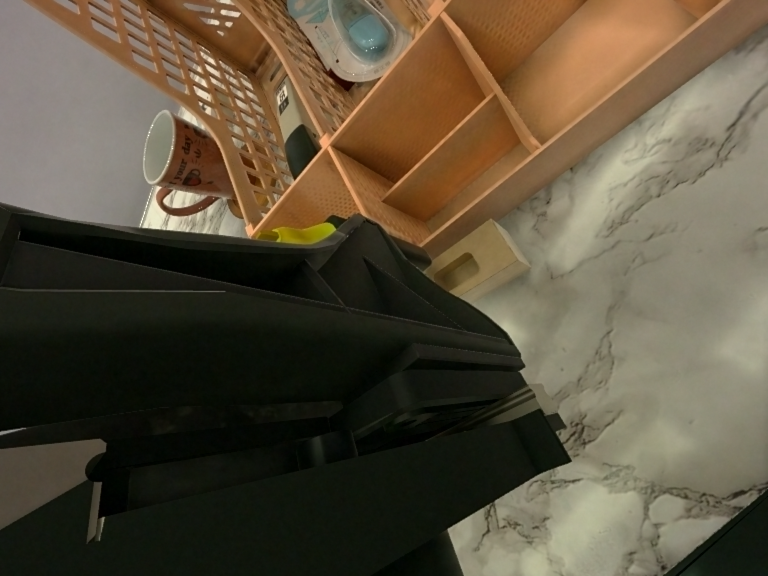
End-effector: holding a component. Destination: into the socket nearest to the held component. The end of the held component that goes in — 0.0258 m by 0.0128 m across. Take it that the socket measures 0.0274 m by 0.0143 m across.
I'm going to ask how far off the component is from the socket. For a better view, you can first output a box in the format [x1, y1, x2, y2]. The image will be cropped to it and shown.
[370, 200, 520, 350]
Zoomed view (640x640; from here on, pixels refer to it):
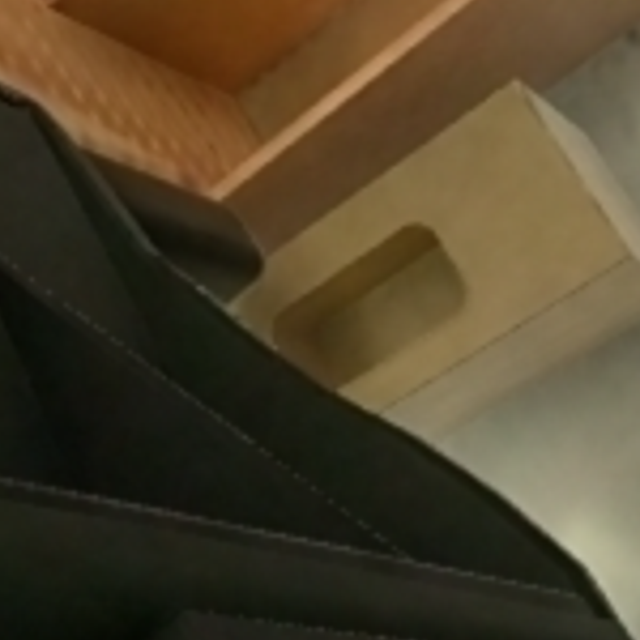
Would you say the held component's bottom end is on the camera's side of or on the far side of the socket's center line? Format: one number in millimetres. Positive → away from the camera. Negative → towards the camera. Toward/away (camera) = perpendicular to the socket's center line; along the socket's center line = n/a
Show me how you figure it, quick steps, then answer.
Leading end at (189, 292), socket at (365, 312)
Gap along the axis ≈ 17.4 mm
Pushed straight in, it lands at (249, 307)
Its miss has a component of 113.0 px away from the camera
Scale that way ≈ 6.51 px/mm
Offset = 113.0 / 6.51 = 17.4 mm
Final answer: 17.4
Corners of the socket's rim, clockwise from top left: (262, 323), (423, 212), (477, 301), (308, 409)
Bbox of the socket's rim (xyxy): [262, 212, 477, 409]
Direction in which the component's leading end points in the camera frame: [0.58, 0.06, 0.81]
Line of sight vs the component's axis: 31°
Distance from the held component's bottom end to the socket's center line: 17.7 mm
